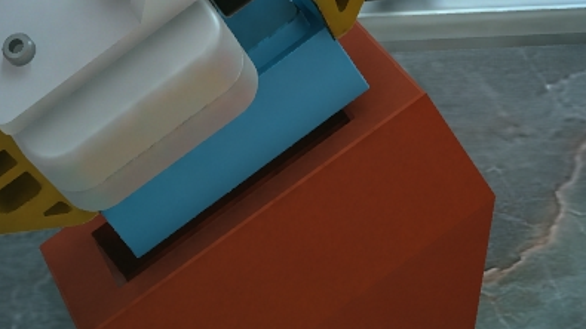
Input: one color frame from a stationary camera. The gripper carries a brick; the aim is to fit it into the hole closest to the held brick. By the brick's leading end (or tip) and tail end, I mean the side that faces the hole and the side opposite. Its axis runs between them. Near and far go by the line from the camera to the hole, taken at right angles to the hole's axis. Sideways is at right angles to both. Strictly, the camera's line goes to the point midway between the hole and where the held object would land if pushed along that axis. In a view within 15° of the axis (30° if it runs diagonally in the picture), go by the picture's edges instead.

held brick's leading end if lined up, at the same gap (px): (208, 161)
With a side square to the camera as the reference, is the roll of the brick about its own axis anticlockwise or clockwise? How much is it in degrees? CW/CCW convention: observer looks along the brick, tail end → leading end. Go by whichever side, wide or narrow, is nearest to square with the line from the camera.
0 degrees
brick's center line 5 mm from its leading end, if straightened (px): (221, 128)
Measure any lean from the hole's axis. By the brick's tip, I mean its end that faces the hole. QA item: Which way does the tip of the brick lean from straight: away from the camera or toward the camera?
The tip leans 5° away from the camera.
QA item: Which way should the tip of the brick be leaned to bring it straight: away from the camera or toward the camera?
The tip should be leaned 5° toward the camera.
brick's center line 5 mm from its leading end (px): (221, 128)
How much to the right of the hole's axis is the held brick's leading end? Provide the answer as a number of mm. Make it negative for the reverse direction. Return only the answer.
7
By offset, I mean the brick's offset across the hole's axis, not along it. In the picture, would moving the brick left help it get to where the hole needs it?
Yes
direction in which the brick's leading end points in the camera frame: [0.49, 0.68, 0.54]
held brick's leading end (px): (233, 144)
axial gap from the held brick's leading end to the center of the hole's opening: 5 mm
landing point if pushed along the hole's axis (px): (245, 160)
